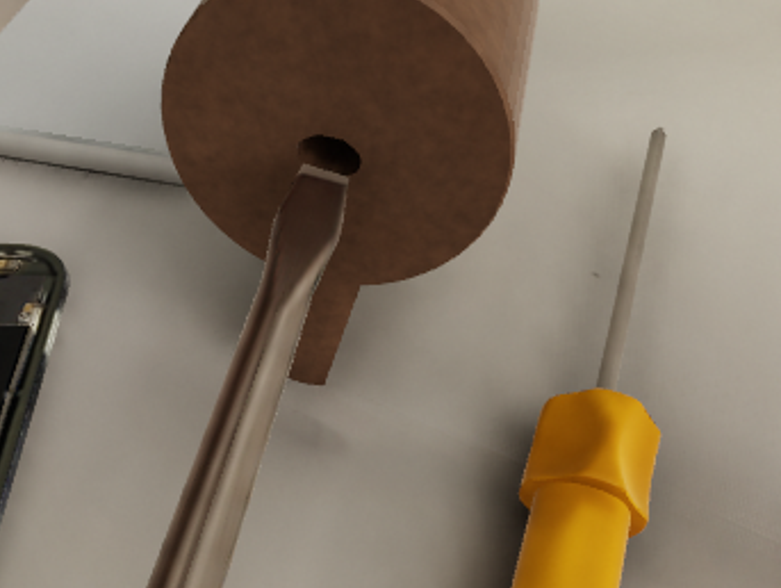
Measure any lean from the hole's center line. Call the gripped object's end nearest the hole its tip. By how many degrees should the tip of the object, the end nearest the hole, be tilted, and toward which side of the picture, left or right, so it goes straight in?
2° to the right
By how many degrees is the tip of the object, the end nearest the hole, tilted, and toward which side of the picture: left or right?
2° to the left
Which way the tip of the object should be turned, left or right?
It should be turned to the right.
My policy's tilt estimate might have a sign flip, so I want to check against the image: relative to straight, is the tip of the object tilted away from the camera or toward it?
The tip is tilted away from the camera.
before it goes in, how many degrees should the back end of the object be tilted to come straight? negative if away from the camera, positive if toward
-4°
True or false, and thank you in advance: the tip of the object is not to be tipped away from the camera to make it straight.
True
